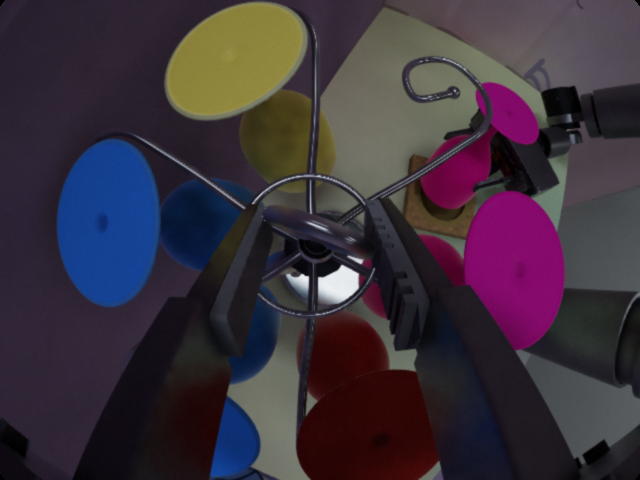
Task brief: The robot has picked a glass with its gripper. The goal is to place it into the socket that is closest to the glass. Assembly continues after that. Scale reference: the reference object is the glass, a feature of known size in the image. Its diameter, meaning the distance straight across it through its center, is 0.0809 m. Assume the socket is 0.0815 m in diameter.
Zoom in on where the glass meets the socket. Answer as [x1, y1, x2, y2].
[370, 40, 580, 250]
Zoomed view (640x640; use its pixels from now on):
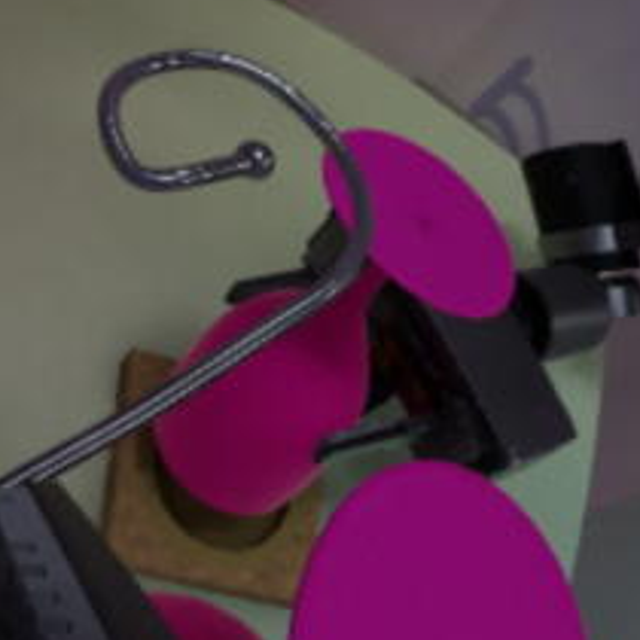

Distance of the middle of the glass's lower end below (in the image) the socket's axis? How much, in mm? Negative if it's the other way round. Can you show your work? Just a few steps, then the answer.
Leading end at (231, 435), socket at (225, 473)
Gap along the axis ≈ 39.9 mm
Pushed straight in, it lands at (200, 457)
Its miss has a component of 14.7 px toward the top of the picture
Scale that way ≈ 1.87 px/mm
Offset = 14.7 / 1.87 = 7.9 mm
Answer: -7.9

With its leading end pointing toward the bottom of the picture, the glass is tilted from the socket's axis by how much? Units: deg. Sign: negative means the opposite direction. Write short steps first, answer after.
Leading end at (231, 435)
50 mm back along its center line: (277, 385)
If it were straight, that would be at (277, 402)
The difference has a component of 17.3 px toward the top of the picture
At about 2.25 px/mm, that's 17.3 / 2.25 = 7.7 mm
Its tail end leans asin(7.7 / 50) = 9° that way, so its leading end points toward the bottom of the picture
Answer: 9

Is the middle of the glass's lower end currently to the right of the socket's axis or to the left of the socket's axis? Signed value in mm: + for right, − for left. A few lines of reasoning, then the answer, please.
Leading end at (231, 435), socket at (225, 473)
Gap along the axis ≈ 39.9 mm
Pushed straight in, it lands at (200, 457)
Its miss has a component of 23.6 px left
Scale that way ≈ 1.72 px/mm
Offset = 23.6 / 1.72 = 13.7 mm
Answer: -13.7

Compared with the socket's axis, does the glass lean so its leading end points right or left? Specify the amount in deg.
Left, 1°

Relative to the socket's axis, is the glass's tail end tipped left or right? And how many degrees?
Right, 1°
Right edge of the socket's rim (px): (292, 476)
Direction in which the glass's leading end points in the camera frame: [0.00, 0.24, 0.97]
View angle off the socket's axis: 28°
